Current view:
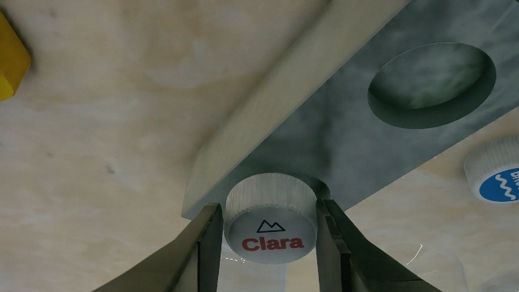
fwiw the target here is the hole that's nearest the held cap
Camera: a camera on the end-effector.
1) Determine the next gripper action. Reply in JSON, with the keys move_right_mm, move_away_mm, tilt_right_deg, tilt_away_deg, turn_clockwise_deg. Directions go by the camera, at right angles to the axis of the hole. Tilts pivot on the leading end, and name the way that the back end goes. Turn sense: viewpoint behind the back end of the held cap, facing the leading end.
{"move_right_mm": 4.9, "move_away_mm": 5.5, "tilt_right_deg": -1, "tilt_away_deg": 14, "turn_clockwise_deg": 0}
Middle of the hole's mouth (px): (286, 196)
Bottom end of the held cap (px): (271, 206)
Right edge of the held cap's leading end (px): (317, 207)
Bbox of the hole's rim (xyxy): [242, 171, 330, 217]
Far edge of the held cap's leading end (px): (272, 236)
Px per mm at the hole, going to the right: 2.8
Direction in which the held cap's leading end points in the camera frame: [0.02, -0.62, 0.78]
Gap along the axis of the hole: 7 mm
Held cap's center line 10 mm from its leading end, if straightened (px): (271, 234)
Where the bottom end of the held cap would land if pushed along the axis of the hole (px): (272, 187)
